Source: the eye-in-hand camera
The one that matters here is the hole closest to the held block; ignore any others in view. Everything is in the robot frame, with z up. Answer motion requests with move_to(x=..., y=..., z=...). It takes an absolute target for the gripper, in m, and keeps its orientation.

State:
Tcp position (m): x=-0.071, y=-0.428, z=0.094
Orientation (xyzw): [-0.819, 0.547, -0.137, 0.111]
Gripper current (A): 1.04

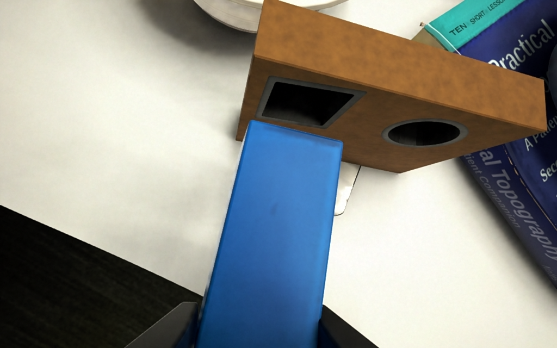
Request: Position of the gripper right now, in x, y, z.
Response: x=-0.071, y=-0.428, z=0.094
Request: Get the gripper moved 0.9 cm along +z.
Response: move_to(x=-0.071, y=-0.428, z=0.103)
